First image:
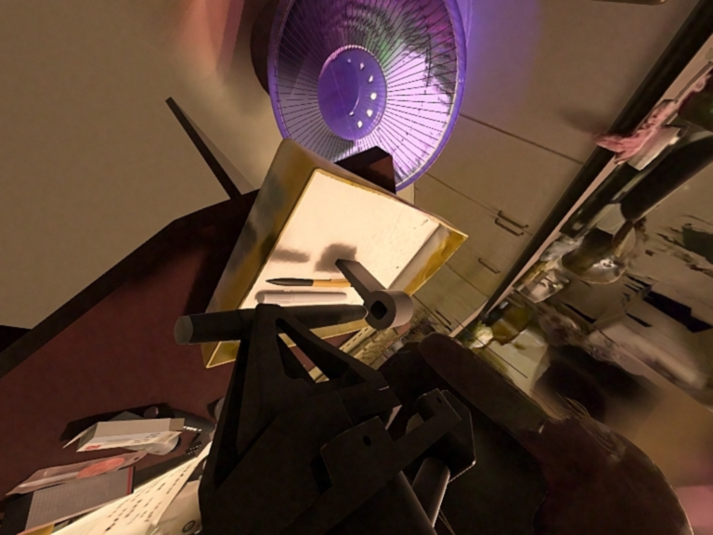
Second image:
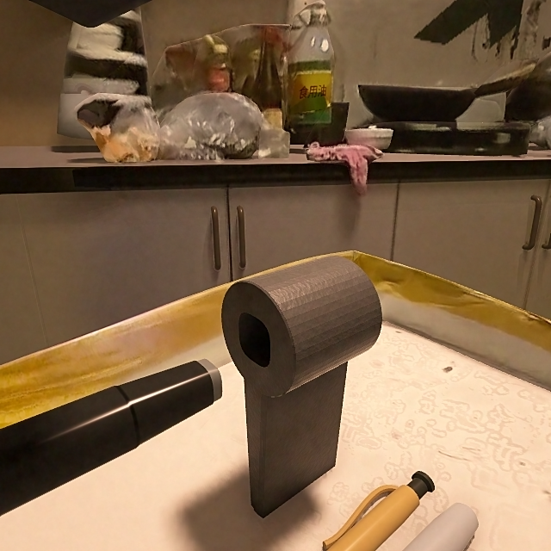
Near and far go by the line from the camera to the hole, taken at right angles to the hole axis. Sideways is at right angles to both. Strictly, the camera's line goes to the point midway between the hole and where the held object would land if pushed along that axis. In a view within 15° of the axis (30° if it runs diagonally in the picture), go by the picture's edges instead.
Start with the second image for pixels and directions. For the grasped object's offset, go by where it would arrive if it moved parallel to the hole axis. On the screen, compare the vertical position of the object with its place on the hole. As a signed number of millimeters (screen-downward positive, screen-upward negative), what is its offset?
+6 mm
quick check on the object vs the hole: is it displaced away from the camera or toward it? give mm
toward the camera, 1 mm
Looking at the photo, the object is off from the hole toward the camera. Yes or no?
Yes
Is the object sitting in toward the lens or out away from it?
in
